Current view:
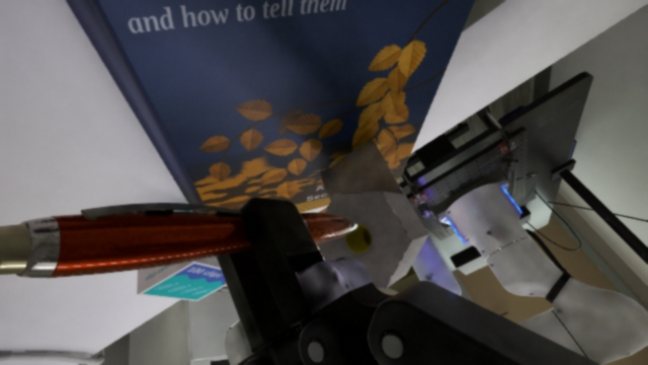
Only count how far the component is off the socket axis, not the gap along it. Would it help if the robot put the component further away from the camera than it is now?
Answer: Yes
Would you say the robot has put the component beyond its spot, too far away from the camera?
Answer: No
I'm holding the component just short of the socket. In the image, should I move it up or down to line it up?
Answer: down
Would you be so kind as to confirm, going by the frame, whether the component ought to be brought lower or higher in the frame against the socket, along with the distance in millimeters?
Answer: Lower, 7.6 mm
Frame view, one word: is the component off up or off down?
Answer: up
